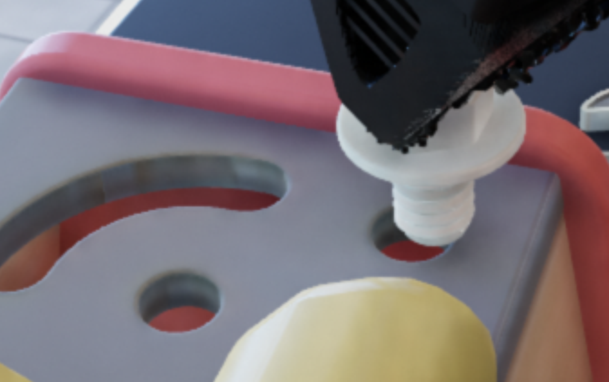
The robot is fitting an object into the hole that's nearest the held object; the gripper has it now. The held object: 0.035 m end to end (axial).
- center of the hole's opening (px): (412, 232)
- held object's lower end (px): (434, 223)
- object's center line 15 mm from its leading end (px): (432, 161)
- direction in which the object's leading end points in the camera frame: [0.09, 0.80, 0.59]
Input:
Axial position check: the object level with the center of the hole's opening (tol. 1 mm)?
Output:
no
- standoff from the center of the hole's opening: 3.6 mm
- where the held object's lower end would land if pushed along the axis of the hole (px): (435, 237)
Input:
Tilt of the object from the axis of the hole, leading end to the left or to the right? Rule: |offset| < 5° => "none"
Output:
none
